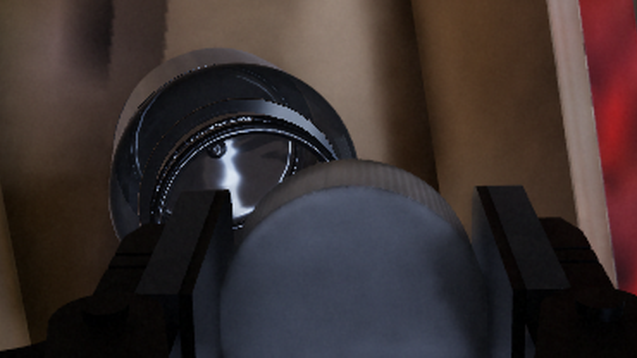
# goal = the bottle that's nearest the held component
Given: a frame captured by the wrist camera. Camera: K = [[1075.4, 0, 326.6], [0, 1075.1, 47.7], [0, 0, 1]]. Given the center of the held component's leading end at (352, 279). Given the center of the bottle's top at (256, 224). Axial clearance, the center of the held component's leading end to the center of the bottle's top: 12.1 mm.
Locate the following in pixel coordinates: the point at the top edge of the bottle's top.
(255, 121)
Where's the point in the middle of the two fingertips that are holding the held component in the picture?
(352, 266)
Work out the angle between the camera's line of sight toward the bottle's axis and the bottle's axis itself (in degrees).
15°
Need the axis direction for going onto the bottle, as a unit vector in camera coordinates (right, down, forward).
[-0.18, -0.06, 0.98]
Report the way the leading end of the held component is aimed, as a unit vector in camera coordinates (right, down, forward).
[0.02, -0.09, 1.00]
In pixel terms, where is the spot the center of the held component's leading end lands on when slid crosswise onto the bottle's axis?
(265, 243)
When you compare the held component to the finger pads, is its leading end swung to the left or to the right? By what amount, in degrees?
0°
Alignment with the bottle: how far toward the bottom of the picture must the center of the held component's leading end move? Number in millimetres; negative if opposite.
-6.1
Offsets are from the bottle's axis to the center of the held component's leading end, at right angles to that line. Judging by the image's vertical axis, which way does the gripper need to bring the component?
Up
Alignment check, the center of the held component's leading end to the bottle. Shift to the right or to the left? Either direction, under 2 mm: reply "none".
left
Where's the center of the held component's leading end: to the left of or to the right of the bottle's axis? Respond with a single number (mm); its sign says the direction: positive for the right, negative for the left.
13.1
